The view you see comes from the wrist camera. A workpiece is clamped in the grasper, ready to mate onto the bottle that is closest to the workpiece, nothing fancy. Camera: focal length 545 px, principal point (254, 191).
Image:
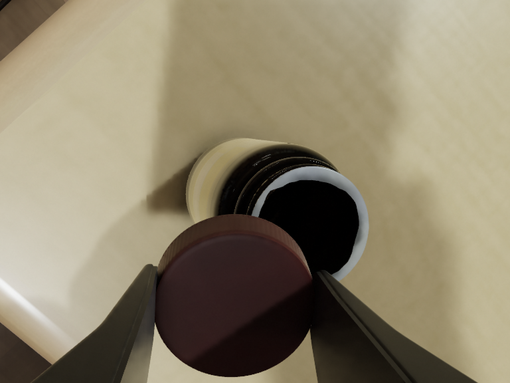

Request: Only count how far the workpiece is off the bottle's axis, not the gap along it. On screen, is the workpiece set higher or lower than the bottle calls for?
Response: lower
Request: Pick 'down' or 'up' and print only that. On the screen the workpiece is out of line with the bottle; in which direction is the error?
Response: down
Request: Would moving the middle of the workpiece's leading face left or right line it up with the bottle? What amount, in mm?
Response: right, 24.2 mm
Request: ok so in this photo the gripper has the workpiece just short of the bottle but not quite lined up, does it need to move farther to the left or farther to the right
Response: farther to the right
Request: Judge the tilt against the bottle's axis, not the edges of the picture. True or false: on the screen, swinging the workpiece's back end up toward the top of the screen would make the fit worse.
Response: False
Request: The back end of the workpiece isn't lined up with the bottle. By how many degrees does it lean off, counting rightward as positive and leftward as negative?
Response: -9.4°
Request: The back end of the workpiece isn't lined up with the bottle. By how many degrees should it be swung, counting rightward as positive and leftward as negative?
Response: +9.4°
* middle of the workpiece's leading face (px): (233, 286)
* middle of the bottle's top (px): (311, 230)
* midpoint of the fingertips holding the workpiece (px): (231, 277)
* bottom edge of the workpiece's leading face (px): (232, 353)
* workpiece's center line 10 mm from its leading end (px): (235, 305)
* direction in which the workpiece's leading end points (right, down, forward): [-0.10, -0.30, 0.95]
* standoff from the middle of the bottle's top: 6.4 mm
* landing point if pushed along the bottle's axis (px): (227, 279)
